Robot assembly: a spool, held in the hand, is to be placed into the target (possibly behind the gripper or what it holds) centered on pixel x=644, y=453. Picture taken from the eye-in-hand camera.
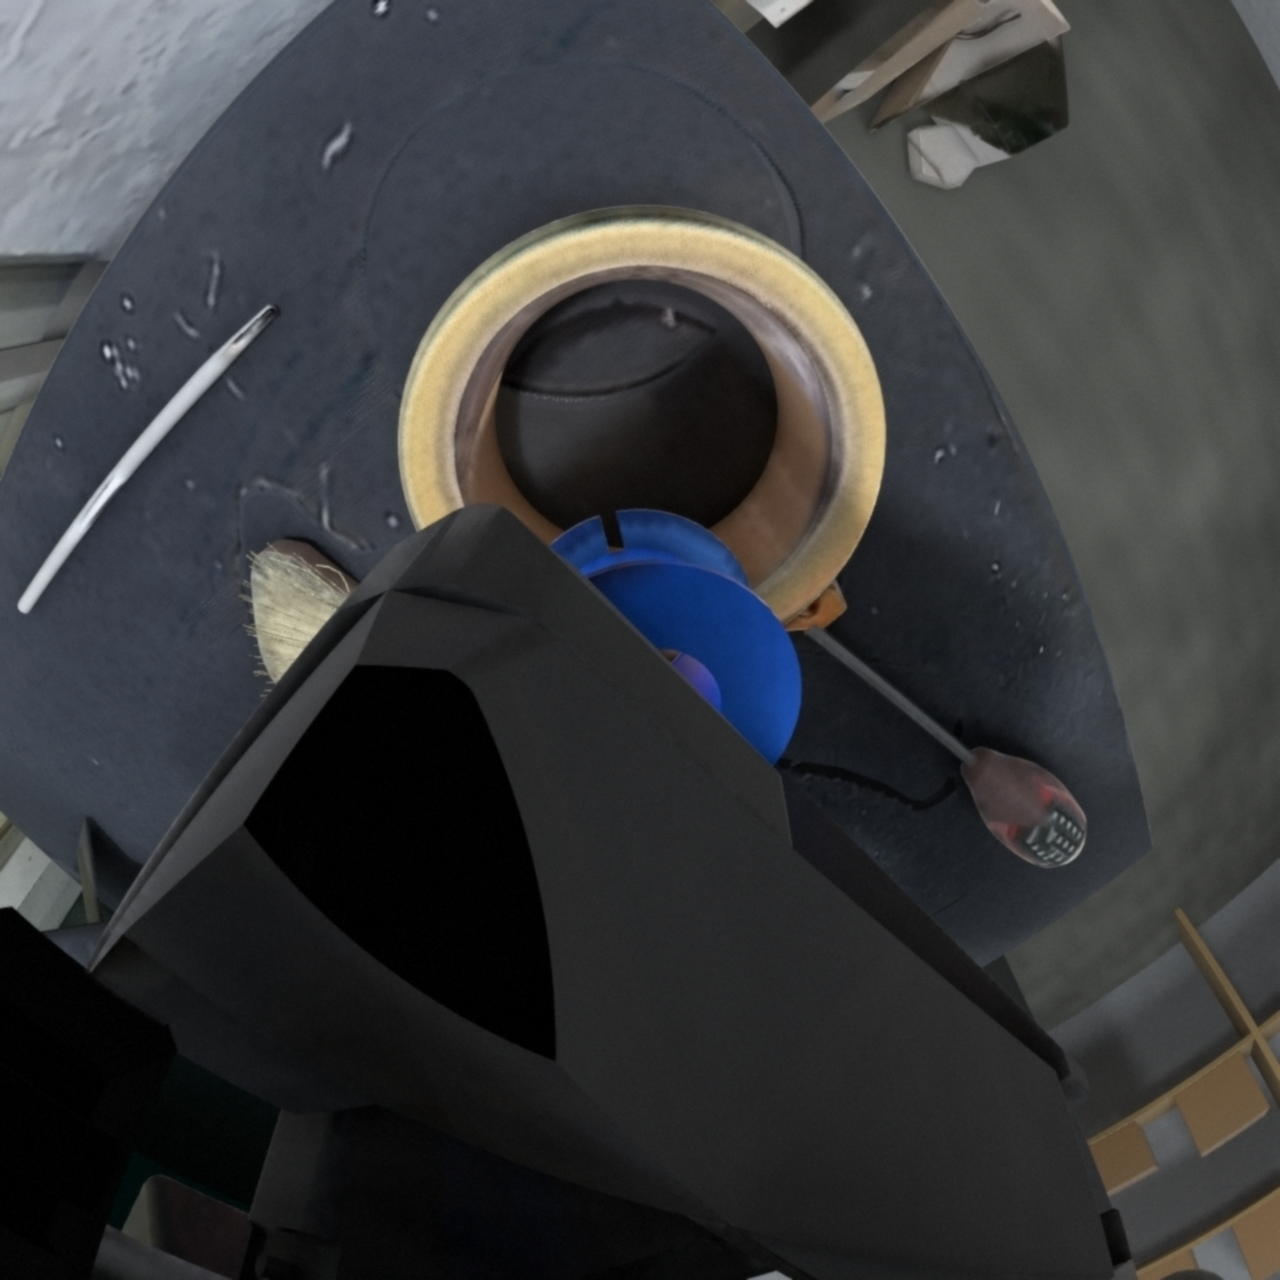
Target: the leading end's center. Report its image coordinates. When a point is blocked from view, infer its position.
(635, 626)

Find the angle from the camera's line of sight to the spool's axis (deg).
24

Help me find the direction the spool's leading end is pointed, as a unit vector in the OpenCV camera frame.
[-0.08, -0.42, 0.90]

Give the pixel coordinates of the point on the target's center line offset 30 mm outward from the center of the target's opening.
(652, 490)

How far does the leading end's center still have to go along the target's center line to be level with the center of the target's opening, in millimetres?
Hard to tell from nearly end-on: probably 3 to 18 mm. A side view would help.

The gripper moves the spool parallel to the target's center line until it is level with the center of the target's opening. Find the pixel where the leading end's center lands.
(634, 602)

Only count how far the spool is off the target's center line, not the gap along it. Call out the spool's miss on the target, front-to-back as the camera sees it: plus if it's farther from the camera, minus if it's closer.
+33.6 mm

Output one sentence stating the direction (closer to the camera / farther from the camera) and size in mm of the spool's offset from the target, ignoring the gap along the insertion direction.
The spool is 33.6 mm farther from the camera.

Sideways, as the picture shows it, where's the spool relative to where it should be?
Too far left

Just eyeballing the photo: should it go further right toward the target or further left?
It should go further right.

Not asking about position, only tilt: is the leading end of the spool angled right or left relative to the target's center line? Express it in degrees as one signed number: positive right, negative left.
-3

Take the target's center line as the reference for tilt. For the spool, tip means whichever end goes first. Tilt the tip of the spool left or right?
Right

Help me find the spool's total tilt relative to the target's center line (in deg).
4

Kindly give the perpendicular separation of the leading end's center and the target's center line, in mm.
34.1
